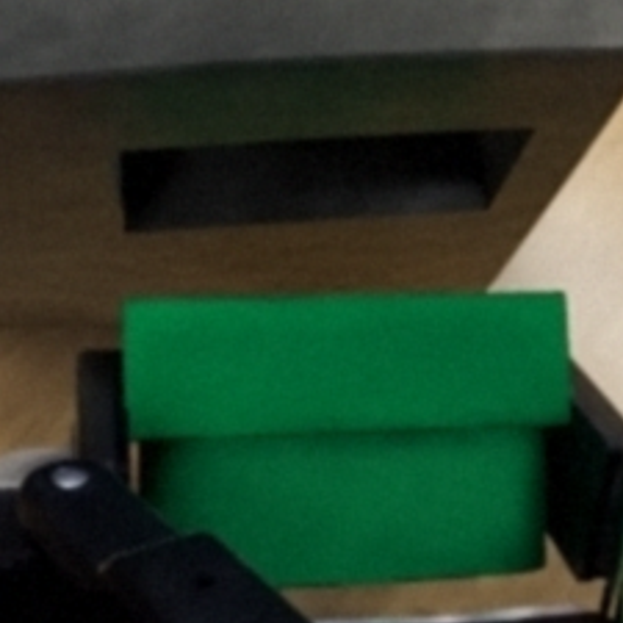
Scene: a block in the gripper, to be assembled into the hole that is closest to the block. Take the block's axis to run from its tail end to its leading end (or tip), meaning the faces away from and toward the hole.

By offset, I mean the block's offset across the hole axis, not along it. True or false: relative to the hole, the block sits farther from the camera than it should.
False

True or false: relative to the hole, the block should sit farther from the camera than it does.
True

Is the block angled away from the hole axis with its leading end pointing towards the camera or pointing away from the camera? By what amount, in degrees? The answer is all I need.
10 degrees towards

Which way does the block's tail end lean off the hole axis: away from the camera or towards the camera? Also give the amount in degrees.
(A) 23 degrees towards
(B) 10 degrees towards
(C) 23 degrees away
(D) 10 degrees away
D

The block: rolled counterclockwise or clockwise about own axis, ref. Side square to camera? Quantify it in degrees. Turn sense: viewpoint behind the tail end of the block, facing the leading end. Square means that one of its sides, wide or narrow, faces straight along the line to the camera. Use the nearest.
10 degrees clockwise

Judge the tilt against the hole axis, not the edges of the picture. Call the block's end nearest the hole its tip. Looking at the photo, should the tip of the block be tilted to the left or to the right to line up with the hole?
To the left.

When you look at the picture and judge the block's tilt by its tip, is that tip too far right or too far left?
The tip is too far right.

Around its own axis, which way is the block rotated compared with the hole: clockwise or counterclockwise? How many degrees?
3 degrees clockwise

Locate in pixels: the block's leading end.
(334, 309)

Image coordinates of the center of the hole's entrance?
(318, 182)

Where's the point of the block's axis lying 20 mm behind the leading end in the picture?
(338, 443)

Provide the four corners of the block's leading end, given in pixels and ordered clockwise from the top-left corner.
(122, 298), (568, 290), (499, 318), (125, 325)

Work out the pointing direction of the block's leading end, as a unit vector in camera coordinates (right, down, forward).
[-0.02, -0.99, 0.13]

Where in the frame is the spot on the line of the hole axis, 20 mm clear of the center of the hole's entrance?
(333, 302)

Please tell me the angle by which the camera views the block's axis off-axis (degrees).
83

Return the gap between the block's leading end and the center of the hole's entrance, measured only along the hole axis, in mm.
21.7

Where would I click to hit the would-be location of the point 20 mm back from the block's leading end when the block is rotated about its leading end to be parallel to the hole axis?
(348, 440)

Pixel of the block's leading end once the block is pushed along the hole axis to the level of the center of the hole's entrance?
(318, 177)

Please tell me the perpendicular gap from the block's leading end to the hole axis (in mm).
2.0
